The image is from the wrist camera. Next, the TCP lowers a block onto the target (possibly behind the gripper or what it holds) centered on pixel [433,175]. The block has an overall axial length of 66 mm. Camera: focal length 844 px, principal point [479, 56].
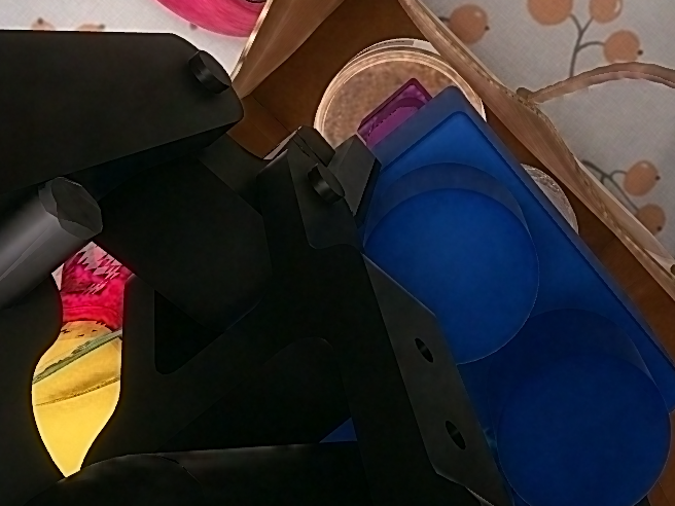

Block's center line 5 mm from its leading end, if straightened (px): [430, 305]
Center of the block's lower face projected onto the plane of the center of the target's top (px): [433, 137]

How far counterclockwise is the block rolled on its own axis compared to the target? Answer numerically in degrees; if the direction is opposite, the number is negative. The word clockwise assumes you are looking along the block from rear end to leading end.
-1

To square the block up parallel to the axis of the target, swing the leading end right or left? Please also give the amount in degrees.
Right, 1°

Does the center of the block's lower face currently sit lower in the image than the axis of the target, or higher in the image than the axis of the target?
Higher

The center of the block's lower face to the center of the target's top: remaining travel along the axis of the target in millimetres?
Unclear when looking along the axis: probably 128 to 162 mm. A look from the side would help.
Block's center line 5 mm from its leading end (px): [430, 304]
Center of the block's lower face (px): [430, 295]
